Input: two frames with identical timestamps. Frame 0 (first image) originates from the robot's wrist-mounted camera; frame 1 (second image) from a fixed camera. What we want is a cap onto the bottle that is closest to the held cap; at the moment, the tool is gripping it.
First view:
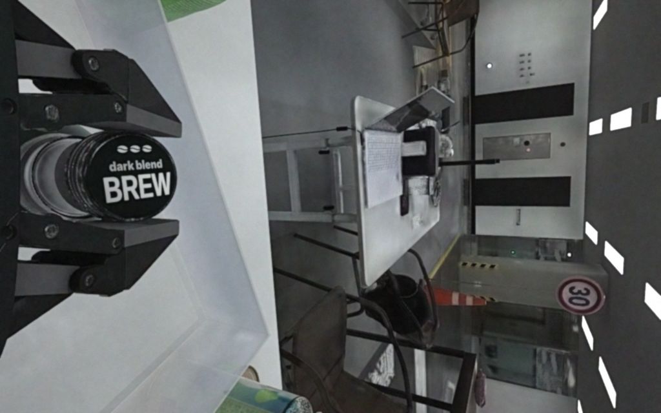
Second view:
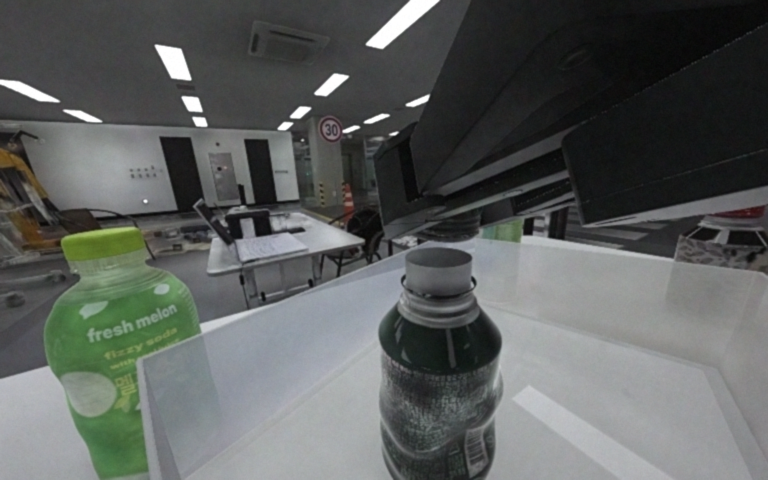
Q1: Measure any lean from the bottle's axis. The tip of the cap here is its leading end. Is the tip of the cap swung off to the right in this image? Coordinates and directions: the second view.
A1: No.

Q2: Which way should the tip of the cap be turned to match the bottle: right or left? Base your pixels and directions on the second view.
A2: Right

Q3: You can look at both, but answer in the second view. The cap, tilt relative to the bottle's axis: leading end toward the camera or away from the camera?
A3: away

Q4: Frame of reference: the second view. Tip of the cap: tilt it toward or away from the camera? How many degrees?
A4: Toward, 3.9°

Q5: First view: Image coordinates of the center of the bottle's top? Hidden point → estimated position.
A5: (97, 176)

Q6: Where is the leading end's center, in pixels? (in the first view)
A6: (115, 176)

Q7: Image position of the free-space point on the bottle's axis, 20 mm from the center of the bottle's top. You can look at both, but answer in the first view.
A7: (125, 175)

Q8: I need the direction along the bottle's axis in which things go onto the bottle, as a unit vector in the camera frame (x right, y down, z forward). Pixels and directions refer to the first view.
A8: [-0.89, -0.01, 0.46]

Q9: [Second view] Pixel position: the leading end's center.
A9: (437, 230)

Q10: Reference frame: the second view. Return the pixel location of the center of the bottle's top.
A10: (437, 256)

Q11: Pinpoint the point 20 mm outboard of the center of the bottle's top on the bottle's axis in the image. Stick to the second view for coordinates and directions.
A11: (437, 217)

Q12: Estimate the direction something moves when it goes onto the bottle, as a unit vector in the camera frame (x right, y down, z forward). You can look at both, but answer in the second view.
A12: [0.05, 0.97, 0.24]

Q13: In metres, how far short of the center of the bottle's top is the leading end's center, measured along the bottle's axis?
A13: 0.013 m

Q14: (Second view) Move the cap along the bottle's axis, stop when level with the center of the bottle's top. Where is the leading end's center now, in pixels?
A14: (437, 256)

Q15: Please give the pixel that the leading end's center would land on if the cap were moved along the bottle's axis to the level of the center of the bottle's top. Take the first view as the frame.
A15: (98, 177)
